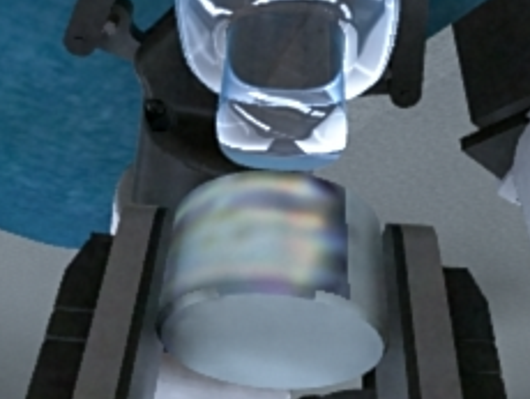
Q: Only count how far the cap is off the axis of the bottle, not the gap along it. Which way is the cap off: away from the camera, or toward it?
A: toward

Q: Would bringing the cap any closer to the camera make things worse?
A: Yes

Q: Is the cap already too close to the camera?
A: Yes

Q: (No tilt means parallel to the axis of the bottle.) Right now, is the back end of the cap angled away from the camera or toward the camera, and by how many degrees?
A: Toward the camera, 3 degrees
